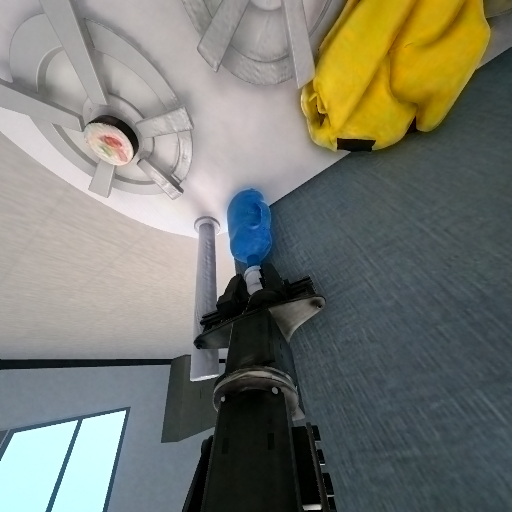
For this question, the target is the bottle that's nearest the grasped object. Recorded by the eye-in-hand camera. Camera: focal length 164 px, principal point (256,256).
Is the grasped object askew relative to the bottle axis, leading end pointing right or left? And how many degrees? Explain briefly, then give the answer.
Leading end at (256,274)
20 mm back along its center line: (257,287)
If it were straight, that would be at (259,291)
The difference has a component of 1.2 px left
At about 0.99 px/mm, that's 1.2 / 0.99 = 1.2 mm
Its back end leans asin(1.2 / 20) = 3° that way, so its leading end points right
Final answer: right, 3 degrees
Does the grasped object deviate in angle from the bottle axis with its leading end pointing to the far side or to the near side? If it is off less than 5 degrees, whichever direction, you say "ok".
far side
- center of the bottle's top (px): (254,267)
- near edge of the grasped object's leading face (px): (254,265)
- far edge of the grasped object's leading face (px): (257,282)
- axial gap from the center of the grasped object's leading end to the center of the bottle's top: 8.0 mm
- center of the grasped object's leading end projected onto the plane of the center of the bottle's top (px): (254,268)
